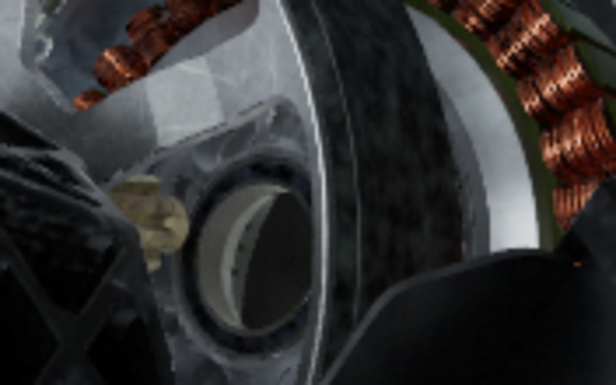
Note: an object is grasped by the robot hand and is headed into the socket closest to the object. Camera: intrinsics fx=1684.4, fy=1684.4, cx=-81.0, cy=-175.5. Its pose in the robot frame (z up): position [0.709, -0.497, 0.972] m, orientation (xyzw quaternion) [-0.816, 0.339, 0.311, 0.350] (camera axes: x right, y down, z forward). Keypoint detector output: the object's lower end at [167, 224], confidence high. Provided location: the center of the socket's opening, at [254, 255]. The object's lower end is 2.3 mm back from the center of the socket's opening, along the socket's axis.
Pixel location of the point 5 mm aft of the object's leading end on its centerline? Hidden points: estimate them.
[135, 222]

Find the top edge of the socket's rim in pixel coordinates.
[274, 185]

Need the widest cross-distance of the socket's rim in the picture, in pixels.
147 px

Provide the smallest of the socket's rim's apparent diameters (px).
113 px

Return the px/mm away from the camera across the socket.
7.6

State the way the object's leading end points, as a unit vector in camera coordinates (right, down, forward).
[0.76, 0.18, 0.63]

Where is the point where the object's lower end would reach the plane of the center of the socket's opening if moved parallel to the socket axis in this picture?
[181, 228]

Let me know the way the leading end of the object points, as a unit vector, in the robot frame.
[0.13, 0.14, -0.98]

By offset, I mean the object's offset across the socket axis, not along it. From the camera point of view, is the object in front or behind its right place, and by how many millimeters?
Behind, 10.8 mm

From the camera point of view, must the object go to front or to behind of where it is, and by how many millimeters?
To front, 10.8 mm

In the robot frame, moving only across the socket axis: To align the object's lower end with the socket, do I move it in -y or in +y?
-y

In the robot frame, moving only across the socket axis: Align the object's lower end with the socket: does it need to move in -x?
no
